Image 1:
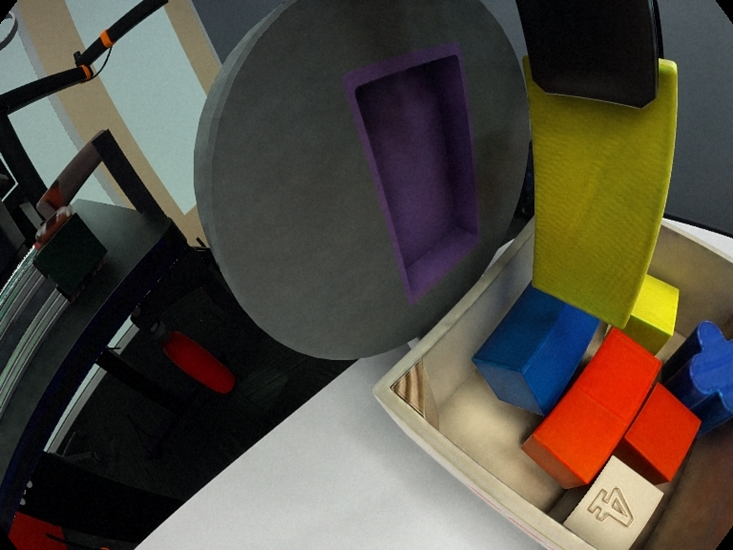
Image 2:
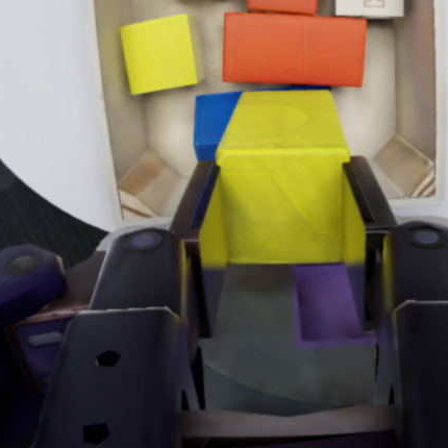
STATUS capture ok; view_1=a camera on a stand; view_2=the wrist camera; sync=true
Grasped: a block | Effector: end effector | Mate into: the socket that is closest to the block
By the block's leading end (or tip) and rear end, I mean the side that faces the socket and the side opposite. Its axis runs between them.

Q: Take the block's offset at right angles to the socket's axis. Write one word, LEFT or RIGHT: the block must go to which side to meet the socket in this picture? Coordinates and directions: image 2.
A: RIGHT
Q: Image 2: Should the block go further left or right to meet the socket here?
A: right
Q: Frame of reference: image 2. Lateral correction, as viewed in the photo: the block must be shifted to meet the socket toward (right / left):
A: Right
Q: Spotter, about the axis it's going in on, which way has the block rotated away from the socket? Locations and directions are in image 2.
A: Clockwise
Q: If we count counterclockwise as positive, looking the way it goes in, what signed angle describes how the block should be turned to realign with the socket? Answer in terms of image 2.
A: 3°
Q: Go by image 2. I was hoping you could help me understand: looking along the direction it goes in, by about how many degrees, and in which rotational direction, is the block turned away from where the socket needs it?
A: 3° clockwise
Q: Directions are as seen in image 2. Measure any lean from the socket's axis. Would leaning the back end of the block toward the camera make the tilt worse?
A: Yes
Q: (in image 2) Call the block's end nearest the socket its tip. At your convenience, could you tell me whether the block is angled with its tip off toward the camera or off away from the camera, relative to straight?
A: Away
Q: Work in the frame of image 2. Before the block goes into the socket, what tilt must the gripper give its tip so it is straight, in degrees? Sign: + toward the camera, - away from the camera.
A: +6°
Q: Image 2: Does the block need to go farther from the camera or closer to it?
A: Farther from the camera, by 5 mm.
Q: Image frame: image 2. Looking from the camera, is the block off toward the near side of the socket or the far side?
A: Near side
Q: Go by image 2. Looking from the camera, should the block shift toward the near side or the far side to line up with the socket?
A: Far side
